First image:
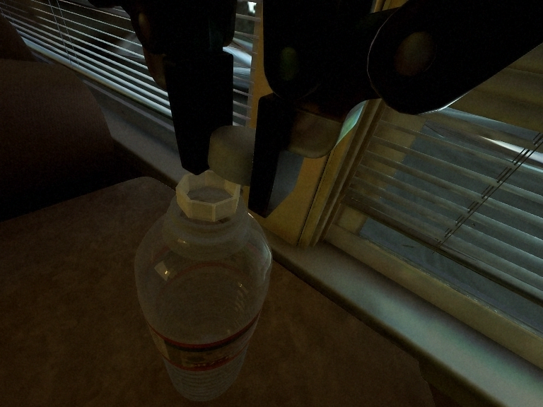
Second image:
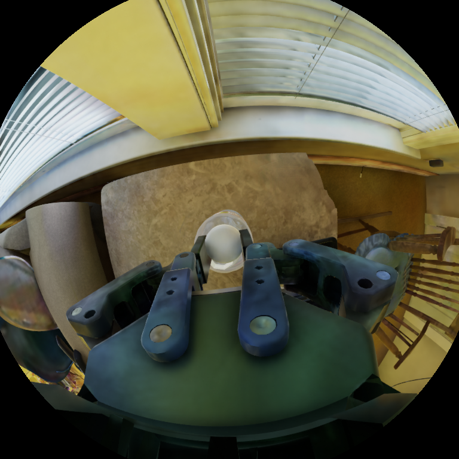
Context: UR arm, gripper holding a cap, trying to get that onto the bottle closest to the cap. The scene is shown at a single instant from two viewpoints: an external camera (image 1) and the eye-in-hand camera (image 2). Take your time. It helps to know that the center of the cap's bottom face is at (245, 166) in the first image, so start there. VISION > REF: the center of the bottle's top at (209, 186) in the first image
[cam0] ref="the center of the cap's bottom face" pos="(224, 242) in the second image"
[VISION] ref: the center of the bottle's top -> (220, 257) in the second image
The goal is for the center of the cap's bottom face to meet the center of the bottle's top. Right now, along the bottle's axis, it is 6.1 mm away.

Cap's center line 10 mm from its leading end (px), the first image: (250, 141)
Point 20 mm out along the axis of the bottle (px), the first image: (210, 133)
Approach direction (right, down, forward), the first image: [-0.18, 0.77, 0.62]
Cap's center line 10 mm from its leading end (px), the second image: (223, 245)
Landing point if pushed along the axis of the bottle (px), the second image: (224, 240)
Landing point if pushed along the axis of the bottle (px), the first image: (244, 179)

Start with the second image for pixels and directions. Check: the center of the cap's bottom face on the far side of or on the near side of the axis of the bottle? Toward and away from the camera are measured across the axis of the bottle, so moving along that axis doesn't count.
Near side

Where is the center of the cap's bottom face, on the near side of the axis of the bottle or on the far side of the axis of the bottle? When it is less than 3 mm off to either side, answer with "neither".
Near side

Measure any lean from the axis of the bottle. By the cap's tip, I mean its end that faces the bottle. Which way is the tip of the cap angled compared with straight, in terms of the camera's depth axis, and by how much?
Away from the camera, 4°

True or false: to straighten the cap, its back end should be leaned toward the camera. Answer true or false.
false

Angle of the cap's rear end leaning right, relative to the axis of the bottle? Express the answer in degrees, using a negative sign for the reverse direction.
0
